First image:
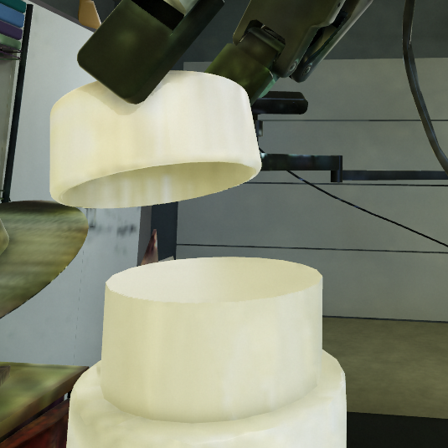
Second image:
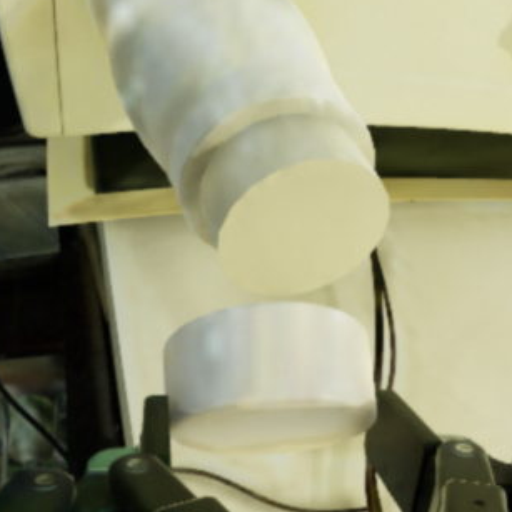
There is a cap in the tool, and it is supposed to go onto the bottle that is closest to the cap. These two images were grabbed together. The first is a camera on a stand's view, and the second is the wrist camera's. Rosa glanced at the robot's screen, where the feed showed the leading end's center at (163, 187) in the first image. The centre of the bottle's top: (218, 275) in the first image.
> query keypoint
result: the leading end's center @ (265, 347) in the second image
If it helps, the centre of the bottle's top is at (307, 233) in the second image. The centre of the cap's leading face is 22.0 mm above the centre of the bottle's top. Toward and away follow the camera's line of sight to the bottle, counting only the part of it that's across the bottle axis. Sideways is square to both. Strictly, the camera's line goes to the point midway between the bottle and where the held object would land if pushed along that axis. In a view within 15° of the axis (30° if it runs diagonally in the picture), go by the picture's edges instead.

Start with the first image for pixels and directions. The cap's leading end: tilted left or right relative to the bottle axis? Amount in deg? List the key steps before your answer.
Leading end at (163, 187)
20 mm back along its center line: (156, 126)
If it were straight, that would be at (165, 122)
The difference has a component of 10.0 px left
At about 3.3 px/mm, that's 10.0 / 3.3 = 3.0 mm
Its back end leans asin(3.0 / 20) = 9° that way, so its leading end points right
Answer: right, 9°

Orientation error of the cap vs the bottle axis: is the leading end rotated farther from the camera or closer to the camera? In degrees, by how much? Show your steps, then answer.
If it were straight, the cap would be seen about 87° from end-on
It's seen about 101° from end-on
Its back end leans 101 - 87 = 14° farther from the camera, so its leading end points closer to the camera
Answer: closer, 14°

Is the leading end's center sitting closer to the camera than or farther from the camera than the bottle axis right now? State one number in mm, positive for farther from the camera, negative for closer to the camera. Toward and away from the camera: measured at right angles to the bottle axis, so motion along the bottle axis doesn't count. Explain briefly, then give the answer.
The first image: leading end at (163, 187), bottle at (218, 275)
The second image: leading end at (265, 347), bottle at (307, 233)
Let g be the gap along the axis, d the offset away from the first image's camera, and s the offset to the right in the first image
s ≈ -16.1 mm
In the first image it looks 26.2 mm out along the axis: 0.98 g + 0.2 d + 0.01 s = 26.2
In the second image it looks -26.0 mm across the axis (right is positive): -0.99 d + 0.13 s = -26.0
Solving: g = 22.0 mm, d = 24.1 mm
Answer: 24.1

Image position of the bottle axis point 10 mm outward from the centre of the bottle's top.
(219, 236)

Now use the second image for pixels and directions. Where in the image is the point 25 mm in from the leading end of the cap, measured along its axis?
(271, 427)

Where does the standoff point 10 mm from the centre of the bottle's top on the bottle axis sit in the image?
(318, 257)

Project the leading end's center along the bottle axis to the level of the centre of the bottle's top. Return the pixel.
(246, 293)

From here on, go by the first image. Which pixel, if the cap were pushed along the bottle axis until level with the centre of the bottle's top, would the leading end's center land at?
(159, 260)

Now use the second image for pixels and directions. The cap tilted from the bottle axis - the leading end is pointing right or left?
right

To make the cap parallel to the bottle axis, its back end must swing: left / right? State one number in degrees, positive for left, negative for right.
-14
